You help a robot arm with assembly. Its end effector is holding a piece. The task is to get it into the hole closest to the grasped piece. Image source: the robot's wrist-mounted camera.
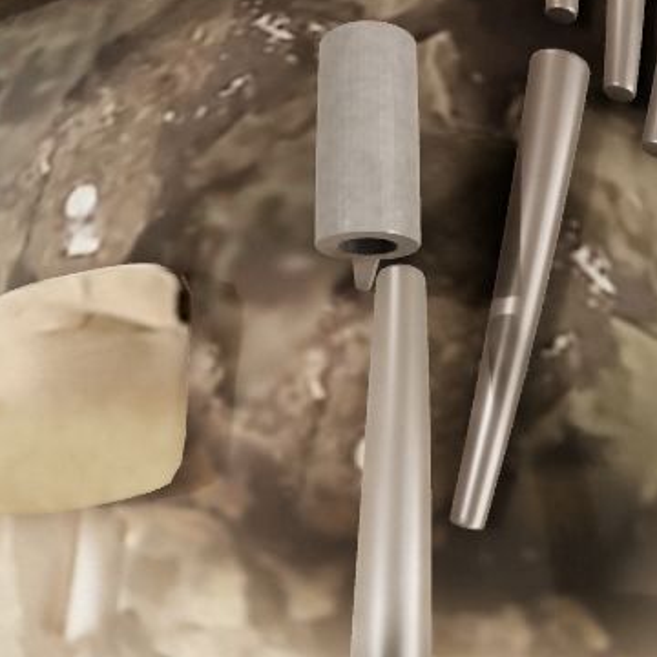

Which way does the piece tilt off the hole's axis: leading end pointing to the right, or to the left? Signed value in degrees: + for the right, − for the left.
1
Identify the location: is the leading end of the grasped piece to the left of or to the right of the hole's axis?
Right
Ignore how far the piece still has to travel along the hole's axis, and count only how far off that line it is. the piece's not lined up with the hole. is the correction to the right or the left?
to the left
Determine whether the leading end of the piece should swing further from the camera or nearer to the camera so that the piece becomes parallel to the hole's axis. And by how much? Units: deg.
22° nearer
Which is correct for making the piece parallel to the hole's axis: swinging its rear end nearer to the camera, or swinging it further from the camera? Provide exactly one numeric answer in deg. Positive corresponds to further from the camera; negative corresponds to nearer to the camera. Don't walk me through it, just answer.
22
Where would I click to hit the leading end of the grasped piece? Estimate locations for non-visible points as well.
(400, 276)
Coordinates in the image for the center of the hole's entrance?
(367, 246)
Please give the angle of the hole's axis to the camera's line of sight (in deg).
73
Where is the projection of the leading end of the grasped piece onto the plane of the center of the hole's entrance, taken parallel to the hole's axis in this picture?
(400, 247)
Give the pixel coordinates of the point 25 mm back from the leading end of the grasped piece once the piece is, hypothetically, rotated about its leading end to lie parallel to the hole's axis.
(400, 388)
